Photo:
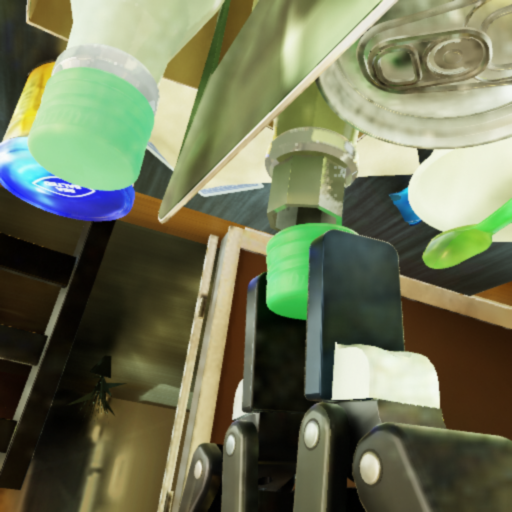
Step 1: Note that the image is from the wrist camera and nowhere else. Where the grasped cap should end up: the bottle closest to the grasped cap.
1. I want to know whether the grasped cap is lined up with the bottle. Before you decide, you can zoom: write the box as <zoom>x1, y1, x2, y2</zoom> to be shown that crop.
<zoom>230, 150, 420, 340</zoom>
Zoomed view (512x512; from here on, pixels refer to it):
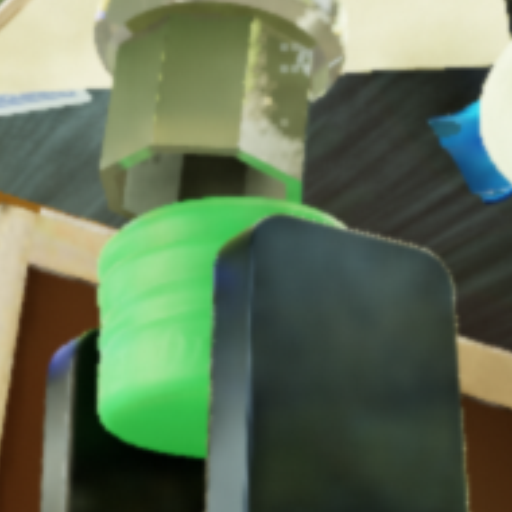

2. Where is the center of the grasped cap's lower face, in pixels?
(231, 246)

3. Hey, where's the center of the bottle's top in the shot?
(201, 196)

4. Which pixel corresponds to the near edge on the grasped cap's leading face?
(239, 189)

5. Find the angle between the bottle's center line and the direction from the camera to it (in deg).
62.1 degrees

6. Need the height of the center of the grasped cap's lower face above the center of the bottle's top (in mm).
4 mm

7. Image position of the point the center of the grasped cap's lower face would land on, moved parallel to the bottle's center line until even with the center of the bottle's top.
(234, 211)

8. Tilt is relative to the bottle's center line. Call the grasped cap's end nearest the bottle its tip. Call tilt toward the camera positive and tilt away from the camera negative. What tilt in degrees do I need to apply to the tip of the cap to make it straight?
-2.5°

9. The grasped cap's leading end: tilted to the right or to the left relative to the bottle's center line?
Left

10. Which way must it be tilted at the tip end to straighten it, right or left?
right

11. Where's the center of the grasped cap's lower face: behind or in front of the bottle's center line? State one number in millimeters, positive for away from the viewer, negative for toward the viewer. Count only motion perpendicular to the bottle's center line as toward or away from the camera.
2

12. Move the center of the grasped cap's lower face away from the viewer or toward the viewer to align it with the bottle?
Toward

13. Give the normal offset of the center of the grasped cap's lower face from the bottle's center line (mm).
4 mm
